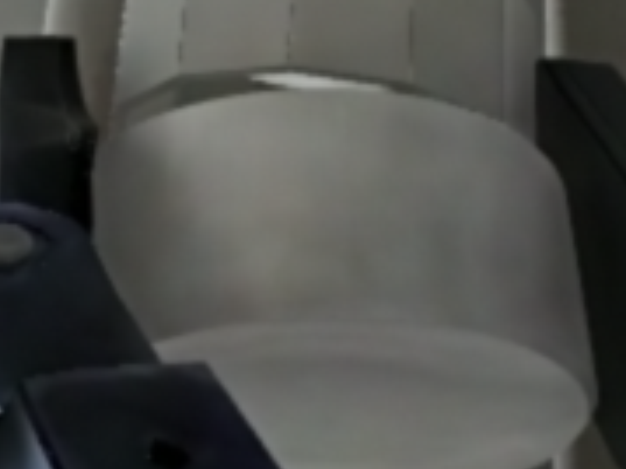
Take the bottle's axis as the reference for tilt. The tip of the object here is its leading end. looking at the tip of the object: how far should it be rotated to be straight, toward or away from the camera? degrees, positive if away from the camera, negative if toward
-6.1°
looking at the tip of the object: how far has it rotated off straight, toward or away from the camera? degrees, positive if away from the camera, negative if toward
+6.1°
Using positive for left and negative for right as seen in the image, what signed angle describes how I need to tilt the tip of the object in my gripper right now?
-7.6°
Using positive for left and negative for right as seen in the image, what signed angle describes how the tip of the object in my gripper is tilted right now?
7.6°
